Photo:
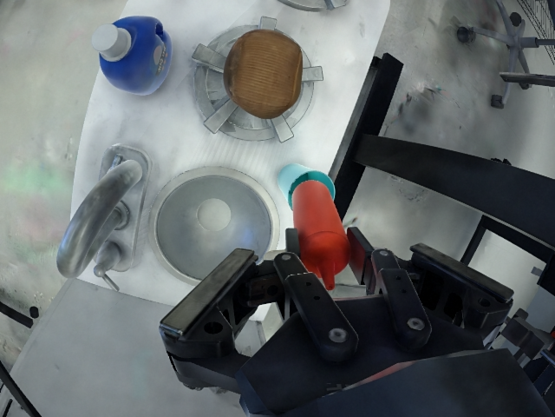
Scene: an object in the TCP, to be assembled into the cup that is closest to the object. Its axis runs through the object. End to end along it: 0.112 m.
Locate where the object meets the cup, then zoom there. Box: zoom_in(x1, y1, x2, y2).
zoom_in(240, 100, 490, 350)
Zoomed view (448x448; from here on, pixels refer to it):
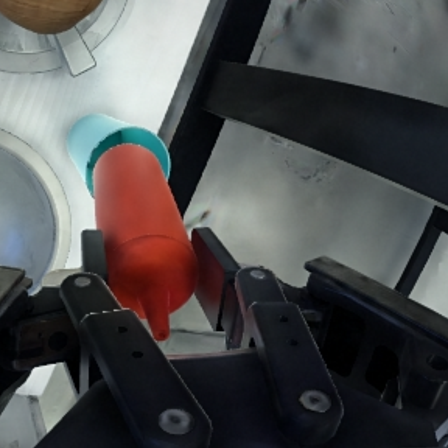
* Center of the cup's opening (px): [129, 171]
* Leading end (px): [127, 174]
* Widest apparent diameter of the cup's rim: 86 px
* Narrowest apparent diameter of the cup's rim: 77 px
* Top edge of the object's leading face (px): [128, 142]
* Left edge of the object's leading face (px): [92, 173]
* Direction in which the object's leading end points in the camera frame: [0.02, -0.46, 0.89]
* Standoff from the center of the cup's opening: 19 mm
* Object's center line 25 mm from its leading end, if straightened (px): [145, 191]
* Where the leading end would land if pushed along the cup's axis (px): [115, 164]
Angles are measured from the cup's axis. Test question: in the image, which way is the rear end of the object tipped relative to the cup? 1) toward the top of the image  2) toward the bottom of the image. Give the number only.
2
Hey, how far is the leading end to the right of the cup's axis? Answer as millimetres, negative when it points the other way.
-8
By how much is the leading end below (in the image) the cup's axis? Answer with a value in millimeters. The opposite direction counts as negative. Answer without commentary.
-4
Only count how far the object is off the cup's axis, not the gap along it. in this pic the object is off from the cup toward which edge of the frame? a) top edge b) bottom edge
a
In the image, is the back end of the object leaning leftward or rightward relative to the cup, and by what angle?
Leftward, 14°
